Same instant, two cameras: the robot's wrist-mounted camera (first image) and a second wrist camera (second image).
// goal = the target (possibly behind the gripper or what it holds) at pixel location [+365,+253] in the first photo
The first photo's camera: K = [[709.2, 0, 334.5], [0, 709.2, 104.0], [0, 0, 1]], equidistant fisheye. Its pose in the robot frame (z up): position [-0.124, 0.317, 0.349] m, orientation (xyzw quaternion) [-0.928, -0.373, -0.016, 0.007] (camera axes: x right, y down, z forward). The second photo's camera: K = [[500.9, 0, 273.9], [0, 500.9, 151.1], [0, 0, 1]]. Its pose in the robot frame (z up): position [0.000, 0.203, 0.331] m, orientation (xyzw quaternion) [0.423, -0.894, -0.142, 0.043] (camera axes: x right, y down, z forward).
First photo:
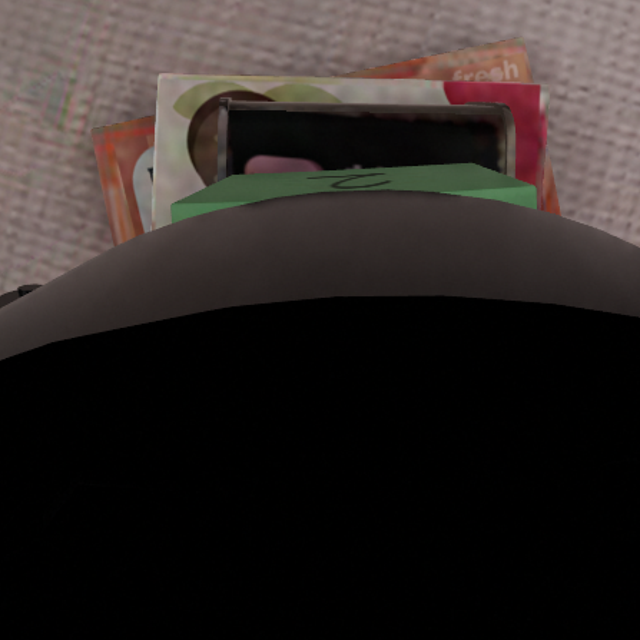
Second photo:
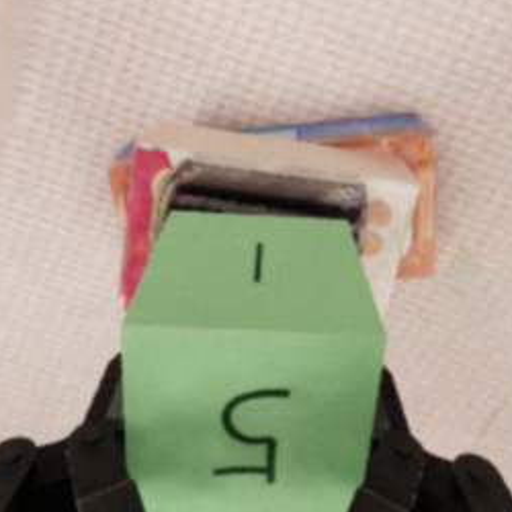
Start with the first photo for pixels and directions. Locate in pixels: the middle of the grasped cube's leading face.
[358, 289]
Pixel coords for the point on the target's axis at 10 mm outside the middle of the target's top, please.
[368, 260]
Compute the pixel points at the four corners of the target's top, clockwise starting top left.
[215, 119], [516, 123], [504, 370], [216, 372]
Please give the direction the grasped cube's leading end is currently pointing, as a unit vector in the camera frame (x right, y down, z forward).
[0.02, 0.02, 1.00]
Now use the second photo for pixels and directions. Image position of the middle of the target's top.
[248, 297]
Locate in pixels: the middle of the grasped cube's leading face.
[255, 291]
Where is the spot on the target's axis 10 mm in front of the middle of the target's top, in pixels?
[245, 310]
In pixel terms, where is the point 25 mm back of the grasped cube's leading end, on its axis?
[253, 331]
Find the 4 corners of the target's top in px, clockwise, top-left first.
[150, 199], [367, 229], [335, 384], [141, 357]
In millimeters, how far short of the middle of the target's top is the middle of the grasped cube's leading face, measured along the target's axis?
8.5 mm
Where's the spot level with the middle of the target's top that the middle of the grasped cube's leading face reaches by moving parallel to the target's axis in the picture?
[256, 280]
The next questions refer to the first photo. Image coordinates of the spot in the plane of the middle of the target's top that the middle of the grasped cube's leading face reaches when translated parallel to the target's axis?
[356, 281]
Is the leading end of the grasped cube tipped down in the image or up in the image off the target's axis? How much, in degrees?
1 deg down
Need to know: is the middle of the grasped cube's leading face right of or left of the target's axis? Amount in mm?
2.8 mm left
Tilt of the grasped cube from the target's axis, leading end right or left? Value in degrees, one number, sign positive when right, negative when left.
3
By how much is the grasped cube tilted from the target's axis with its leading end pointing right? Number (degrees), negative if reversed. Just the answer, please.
3
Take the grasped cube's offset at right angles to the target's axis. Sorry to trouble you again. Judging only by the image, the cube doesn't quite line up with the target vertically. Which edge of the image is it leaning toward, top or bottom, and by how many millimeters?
Bottom, 8.8 mm
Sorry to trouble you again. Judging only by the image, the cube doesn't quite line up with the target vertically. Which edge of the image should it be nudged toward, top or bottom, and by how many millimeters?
Top, 8.8 mm
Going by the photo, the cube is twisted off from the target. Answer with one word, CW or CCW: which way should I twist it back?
CW
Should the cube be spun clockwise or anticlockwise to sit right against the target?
clockwise
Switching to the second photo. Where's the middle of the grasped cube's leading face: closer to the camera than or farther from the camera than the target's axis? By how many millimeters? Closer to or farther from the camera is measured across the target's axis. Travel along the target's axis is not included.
8.9 mm closer
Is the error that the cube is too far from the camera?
No
